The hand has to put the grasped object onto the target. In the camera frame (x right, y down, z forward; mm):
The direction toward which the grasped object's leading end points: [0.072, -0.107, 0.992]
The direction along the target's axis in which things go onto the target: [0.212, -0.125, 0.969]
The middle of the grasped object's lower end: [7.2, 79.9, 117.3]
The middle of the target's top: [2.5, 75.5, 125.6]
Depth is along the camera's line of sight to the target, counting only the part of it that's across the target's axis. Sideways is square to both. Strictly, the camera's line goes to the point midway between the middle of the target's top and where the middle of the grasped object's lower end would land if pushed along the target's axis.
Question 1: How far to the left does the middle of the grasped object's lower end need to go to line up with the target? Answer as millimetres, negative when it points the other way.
7.0
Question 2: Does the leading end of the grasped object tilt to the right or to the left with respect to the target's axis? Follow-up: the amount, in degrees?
Left, 8°
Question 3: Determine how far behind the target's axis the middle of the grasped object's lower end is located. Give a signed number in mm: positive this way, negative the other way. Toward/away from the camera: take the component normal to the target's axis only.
2.0
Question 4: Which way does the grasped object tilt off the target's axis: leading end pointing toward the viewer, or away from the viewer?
Away
